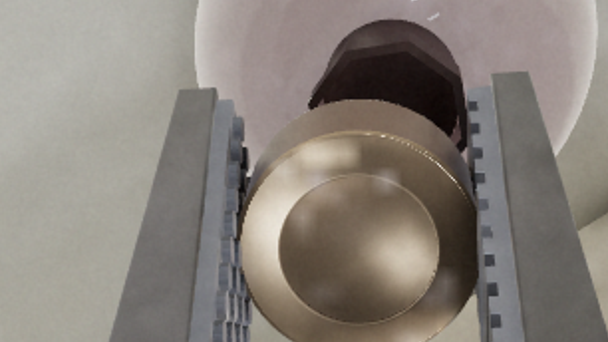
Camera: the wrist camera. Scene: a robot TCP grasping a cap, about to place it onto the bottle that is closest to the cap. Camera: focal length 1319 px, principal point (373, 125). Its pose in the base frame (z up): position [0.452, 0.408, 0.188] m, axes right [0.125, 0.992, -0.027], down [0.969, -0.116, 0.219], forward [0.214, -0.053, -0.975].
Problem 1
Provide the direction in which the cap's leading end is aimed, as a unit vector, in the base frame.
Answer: [-0.08, -0.01, -1.00]
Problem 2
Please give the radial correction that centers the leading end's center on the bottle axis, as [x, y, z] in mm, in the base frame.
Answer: [-5.8, 4.0, 0.0]
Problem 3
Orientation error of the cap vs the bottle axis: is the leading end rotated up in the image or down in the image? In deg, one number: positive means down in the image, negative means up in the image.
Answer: -4.3
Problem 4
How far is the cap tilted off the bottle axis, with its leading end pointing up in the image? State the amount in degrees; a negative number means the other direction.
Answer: 4.3
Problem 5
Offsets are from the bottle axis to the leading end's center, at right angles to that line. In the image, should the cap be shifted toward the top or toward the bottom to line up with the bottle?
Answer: Toward the top
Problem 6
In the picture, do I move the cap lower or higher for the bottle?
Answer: Move it higher in the picture.
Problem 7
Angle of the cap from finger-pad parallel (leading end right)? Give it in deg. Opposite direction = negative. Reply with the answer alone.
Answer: 0.1
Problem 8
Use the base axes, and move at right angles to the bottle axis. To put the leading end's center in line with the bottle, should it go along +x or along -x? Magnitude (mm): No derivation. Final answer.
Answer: -x, 5.8 mm
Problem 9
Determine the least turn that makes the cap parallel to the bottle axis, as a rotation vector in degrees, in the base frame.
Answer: [0, -4, 0]
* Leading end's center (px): (361, 207)
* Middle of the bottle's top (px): (389, 121)
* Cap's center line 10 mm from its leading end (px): (360, 236)
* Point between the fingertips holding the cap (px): (358, 165)
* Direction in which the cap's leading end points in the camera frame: [0.01, -0.29, 0.96]
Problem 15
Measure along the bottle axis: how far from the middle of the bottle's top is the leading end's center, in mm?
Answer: Can't tell exactly from nearly end-on: roughly 14 to 34 mm. A side view would help.
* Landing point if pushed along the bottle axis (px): (367, 163)
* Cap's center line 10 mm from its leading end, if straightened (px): (358, 230)
